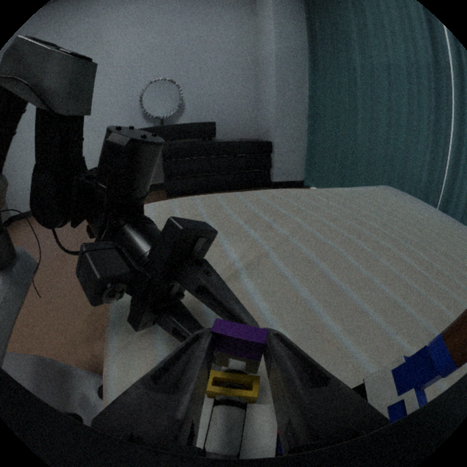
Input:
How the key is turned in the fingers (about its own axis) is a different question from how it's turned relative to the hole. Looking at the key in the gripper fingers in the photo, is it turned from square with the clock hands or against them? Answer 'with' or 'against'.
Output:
with

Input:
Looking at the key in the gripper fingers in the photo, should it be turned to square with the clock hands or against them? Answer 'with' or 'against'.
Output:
against

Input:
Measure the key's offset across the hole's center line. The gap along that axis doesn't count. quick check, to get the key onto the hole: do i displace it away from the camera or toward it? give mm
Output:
toward the camera, 7 mm

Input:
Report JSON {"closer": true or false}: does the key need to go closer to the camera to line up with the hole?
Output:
{"closer": true}

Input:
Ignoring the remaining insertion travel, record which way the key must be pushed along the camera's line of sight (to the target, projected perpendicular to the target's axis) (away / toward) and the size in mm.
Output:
Toward, 7 mm

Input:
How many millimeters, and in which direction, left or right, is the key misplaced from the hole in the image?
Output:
3 mm, right

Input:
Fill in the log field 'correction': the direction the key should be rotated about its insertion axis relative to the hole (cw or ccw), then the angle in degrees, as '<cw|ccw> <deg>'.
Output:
ccw 8
